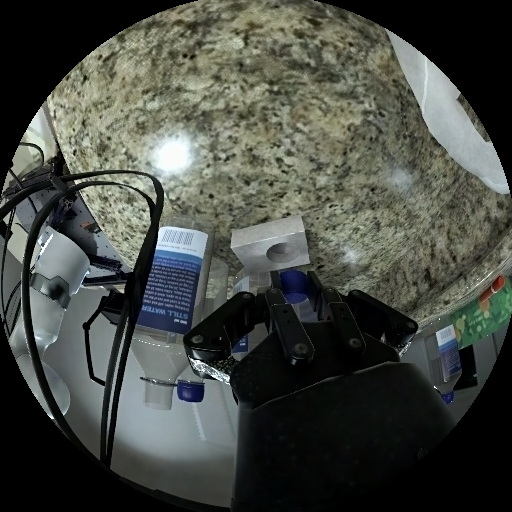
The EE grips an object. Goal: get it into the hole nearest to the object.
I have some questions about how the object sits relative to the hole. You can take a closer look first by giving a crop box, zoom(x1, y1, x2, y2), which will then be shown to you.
zoom(240, 210, 350, 320)
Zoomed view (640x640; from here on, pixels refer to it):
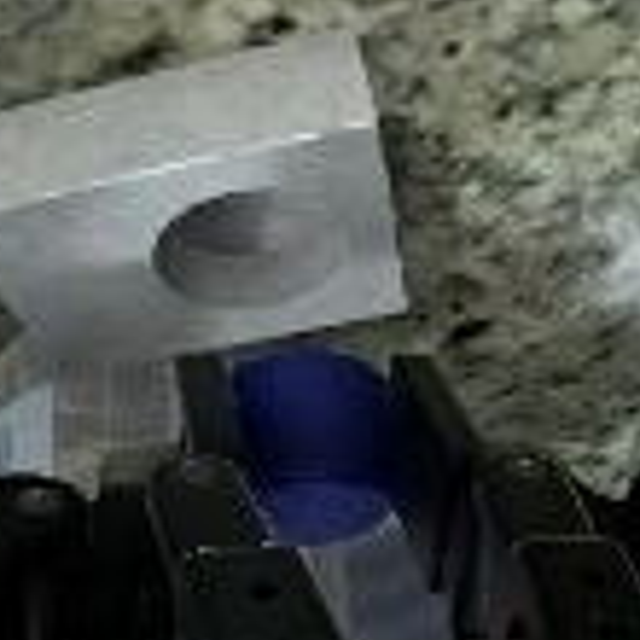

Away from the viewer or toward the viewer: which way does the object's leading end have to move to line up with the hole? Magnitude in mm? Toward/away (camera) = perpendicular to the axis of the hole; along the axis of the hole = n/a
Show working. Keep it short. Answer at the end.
Leading end at (297, 395), hole at (251, 253)
Gap along the axis ≈ 32.8 mm
Pushed straight in, it lands at (277, 237)
Its miss has a component of 12.8 px toward the viewer
Scale that way ≈ 3.32 px/mm
Offset = 12.8 / 3.32 = 3.9 mm
Answer: 3.9 mm away
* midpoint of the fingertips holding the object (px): (297, 408)
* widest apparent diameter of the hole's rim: 196 px
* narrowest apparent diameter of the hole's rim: 119 px
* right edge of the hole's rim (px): (349, 241)
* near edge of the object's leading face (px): (293, 345)
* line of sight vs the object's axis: 60°
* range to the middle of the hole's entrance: 19.4 cm
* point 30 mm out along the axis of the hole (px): (267, 395)
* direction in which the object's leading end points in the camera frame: [0.03, -0.80, 0.61]
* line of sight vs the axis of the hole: 53°
